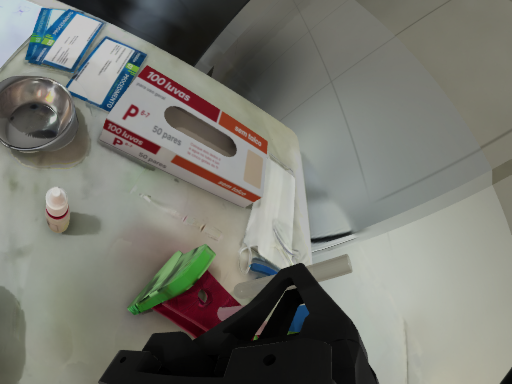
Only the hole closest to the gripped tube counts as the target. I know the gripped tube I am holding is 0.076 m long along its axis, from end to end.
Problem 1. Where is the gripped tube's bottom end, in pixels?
(235, 292)

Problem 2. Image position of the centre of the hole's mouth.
(205, 296)

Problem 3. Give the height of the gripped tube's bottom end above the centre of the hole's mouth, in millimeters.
31.3

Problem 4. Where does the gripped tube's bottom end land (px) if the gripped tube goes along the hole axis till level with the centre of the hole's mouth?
(211, 295)

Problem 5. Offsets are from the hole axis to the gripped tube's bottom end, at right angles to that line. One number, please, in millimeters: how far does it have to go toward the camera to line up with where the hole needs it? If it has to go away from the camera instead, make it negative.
+4.8 mm

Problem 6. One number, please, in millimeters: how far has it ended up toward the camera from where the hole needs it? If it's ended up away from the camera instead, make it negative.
-4.8 mm

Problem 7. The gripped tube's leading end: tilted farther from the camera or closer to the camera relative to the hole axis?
Closer

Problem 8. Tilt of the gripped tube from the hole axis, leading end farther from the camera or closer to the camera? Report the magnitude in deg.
19° closer

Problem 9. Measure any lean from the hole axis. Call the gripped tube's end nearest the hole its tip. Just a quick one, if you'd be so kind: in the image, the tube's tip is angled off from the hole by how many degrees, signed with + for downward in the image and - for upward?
+2°
